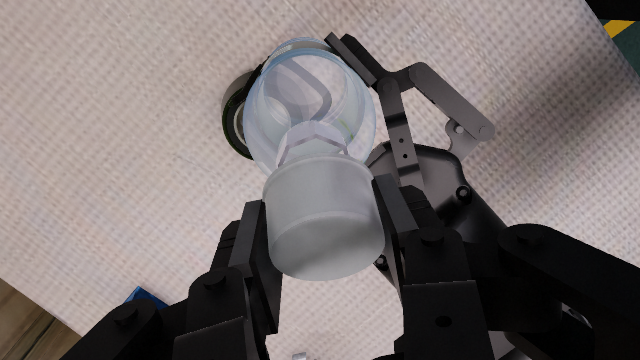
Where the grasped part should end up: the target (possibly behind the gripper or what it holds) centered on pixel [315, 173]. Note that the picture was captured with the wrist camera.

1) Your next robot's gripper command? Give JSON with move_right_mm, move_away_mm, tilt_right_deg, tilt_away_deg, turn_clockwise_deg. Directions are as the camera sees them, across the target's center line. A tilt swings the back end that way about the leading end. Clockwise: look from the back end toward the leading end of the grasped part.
{"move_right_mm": -0.3, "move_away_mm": -0.5, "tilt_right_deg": -2, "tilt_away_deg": -27, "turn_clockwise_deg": 0}
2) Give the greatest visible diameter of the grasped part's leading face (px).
113
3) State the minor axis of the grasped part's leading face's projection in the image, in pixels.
74
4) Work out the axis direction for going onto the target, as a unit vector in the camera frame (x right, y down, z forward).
[-0.05, -0.36, 0.93]
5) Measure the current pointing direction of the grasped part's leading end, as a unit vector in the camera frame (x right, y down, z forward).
[-0.12, -0.73, 0.67]
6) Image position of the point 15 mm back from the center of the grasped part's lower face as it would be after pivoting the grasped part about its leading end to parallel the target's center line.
(321, 213)
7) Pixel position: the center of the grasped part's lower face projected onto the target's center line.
(317, 191)
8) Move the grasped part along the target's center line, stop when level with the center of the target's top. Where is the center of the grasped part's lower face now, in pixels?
(316, 174)
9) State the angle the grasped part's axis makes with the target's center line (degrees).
27
